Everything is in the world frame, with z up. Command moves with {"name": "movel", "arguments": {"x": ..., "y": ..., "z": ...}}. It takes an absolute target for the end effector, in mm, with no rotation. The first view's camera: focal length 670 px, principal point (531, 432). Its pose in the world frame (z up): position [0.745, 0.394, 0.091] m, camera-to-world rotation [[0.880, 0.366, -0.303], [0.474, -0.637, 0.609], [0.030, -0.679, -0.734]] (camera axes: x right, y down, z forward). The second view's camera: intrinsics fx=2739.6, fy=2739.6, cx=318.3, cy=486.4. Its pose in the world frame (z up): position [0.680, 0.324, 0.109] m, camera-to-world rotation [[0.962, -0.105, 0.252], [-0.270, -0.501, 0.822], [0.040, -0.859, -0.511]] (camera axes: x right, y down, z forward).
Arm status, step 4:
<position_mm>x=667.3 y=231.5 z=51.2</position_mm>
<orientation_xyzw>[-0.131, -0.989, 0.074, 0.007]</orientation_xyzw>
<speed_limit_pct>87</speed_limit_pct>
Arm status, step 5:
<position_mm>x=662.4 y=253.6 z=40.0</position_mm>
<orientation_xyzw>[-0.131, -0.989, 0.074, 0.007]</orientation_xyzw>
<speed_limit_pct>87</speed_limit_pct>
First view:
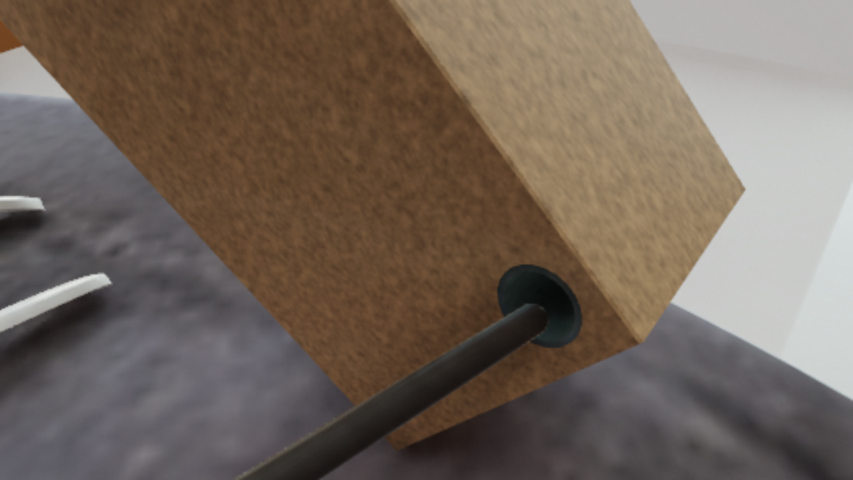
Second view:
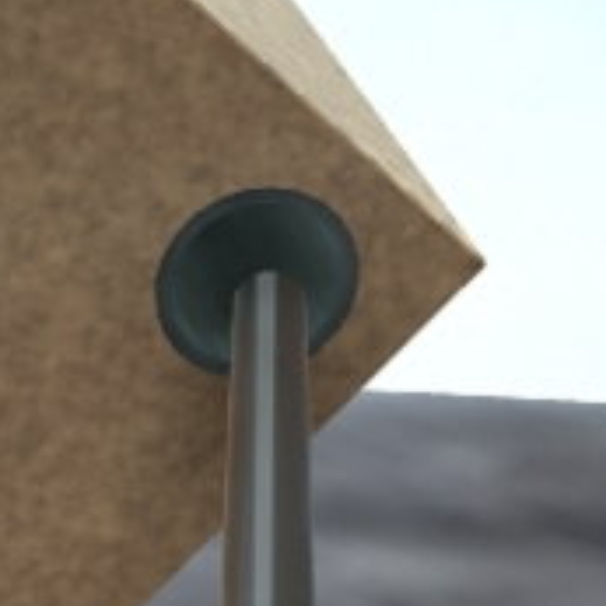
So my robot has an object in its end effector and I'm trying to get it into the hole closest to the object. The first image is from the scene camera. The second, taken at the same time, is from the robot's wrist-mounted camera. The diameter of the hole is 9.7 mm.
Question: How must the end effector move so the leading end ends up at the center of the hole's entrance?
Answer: {"name": "movel", "arguments": {"x": 661.9, "y": 254.3, "z": 40.4}}
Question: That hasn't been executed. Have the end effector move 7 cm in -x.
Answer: {"name": "movel", "arguments": {"x": 592.4, "y": 253.6, "z": 40.0}}
